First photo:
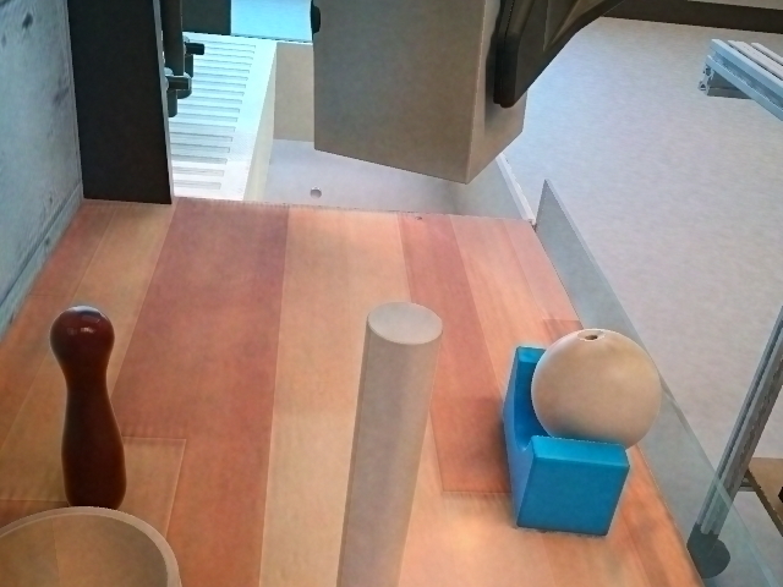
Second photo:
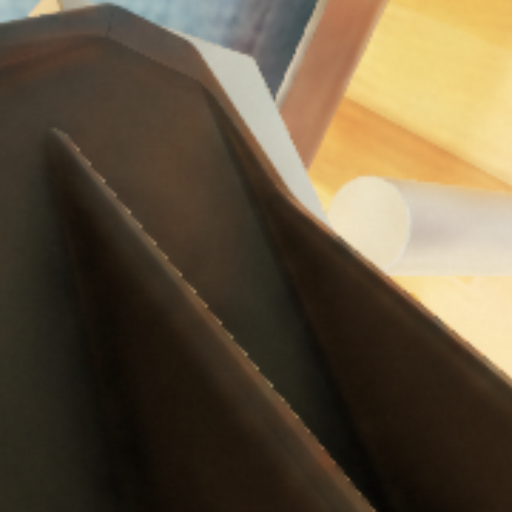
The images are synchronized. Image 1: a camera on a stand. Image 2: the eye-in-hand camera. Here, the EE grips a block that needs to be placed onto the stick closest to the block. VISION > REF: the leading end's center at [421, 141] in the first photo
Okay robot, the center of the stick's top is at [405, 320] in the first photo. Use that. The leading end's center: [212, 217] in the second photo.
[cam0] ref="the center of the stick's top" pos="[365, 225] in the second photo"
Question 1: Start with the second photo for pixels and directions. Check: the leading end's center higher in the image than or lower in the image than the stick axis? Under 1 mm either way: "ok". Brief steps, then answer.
Leading end at [212, 217], stick at [365, 225]
Gap along the axis ≈ 35.8 mm
Pushed straight on, it lands at [382, 228]
Its miss has a component of 2.4 px toward the bottom of the picture
Scale that way ≈ 6.78 px/mm
Offset = 2.4 / 6.78 = 0.4 mm
=> ok
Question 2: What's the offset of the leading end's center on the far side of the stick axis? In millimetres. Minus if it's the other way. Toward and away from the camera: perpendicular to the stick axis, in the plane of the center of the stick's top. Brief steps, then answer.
The second photo: leading end at [212, 217], stick at [365, 225]
The first photo: leading end at [421, 141], stick at [405, 320]
Let g be the gap along the axis, d the offset away from the second photo's camera, and s the offset downward in the second photo
s ≈ 0.3 mm
In the second photo it looks 17.8 mm out along the axis: 0.57 g + 0.83 d = 17.8
In the first photo it looks 31.7 mm out along the axis: 0.85 g - 0.44 d + 0.3 s = 31.7
Solving: g = 35.6 mm, d = -3.0 mm
=> -3.0
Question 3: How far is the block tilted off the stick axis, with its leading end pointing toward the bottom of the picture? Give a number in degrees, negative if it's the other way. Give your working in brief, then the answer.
Leading end at [212, 217]
10 mm back along its center line: [153, 208]
If it were straight, that would be at [151, 213]
The difference has a component of 5.3 px toward the top of the picture
At about 8.86 px/mm, that's 5.3 / 8.86 = 0.6 mm
Its rear end leans asin(0.6 / 10) = 3° that way, so its leading end points toward the bottom of the picture
=> 3
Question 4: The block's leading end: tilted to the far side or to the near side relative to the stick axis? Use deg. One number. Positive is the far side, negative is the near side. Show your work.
If it were straight, the block would be seen about 44° from end-on
It's seen about 43° from end-on
Its rear end leans 44 - 43 = 1° to the near side, so its leading end points to the far side
=> 1
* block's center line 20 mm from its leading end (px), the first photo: [429, 25]
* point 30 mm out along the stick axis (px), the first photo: [424, 178]
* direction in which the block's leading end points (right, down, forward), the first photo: [-0.04, 0.85, 0.52]
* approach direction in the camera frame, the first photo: [-0.11, 0.85, 0.51]
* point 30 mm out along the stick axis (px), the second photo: [227, 215]
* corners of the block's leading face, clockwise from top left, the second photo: [109, 186], [254, 54], [348, 257], [173, 373]
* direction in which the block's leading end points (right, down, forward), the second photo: [0.73, 0.10, 0.67]
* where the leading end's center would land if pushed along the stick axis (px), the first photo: [399, 312]
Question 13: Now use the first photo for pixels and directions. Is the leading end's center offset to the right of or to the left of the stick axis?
left
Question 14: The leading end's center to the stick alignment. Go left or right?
right
